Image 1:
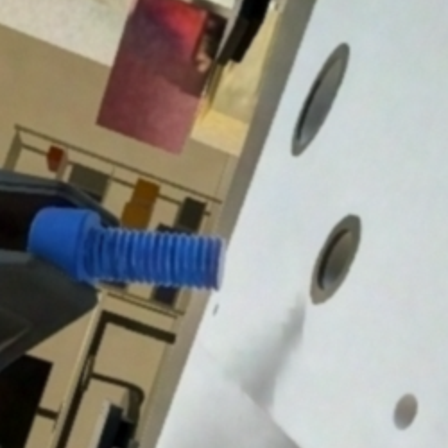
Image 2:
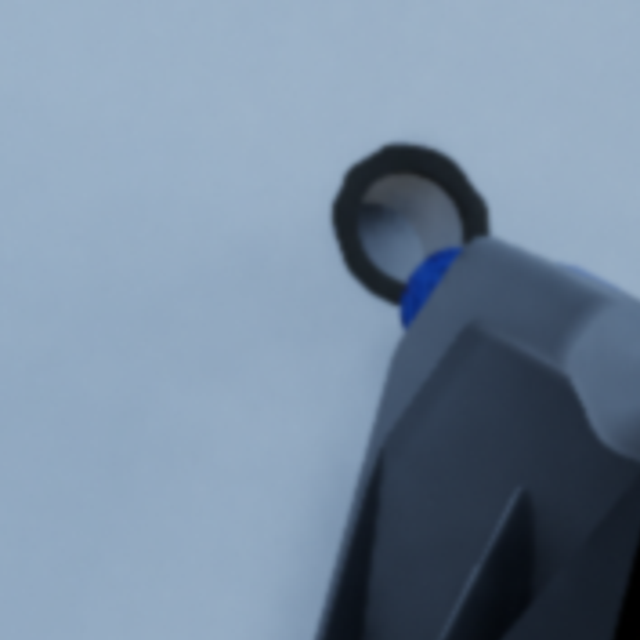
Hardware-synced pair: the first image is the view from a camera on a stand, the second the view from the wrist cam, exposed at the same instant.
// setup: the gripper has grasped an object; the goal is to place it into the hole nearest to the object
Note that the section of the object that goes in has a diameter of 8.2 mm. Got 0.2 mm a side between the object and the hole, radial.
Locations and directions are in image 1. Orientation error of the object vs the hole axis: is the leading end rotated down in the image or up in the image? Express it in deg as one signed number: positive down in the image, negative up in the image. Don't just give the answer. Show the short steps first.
Leading end at (221, 264)
20 mm back along its center line: (93, 252)
If it were straight, that would be at (92, 218)
The difference has a component of 34.5 px down in the image
At about 6.72 px/mm, that's 34.5 / 6.72 = 5.1 mm
Its tail end leans asin(5.1 / 20) = 15° that way, so its leading end points up in the image
So: -15
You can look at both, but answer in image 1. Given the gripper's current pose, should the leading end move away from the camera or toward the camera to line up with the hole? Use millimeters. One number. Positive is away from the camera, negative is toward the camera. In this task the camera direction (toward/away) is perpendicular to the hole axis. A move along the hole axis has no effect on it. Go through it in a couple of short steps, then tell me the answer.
Image 1: leading end at (221, 264), hole at (333, 259)
Image 2: leading end at (454, 304), hole at (412, 226)
Let g be the gap along the axis, d the offset away from image 1's camera, and s the offset downward in image 1
s ≈ 5.9 mm
In image 1 it looks 14.5 mm out along the axis: 0.93 g + 0.36 d - 0.01 s = 14.5
In image 2 it looks -0.7 mm out along the axis: 0.4 g - 0.91 d + 0.02 s = -0.7
Solving: g = 13.1 mm, d = 6.6 mm
So: -6.6
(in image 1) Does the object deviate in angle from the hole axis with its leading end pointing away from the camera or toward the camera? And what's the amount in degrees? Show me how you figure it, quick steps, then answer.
If it were straight, the object would be seen about 79° from end-on
It's seen about 97° from end-on
Its tail end leans 97 - 79 = 18° away from the camera, so its leading end points toward the camera
So: 18° toward
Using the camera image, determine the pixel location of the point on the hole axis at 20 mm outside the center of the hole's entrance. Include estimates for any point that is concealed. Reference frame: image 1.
(197, 209)
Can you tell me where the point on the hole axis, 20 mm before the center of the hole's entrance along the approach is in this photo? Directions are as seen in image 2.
(507, 157)
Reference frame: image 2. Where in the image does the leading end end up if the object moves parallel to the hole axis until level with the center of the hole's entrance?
(395, 340)
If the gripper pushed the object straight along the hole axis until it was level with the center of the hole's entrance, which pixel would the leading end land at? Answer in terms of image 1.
(302, 292)
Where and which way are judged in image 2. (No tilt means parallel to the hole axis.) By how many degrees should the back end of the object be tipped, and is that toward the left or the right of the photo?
4°, toward the right.
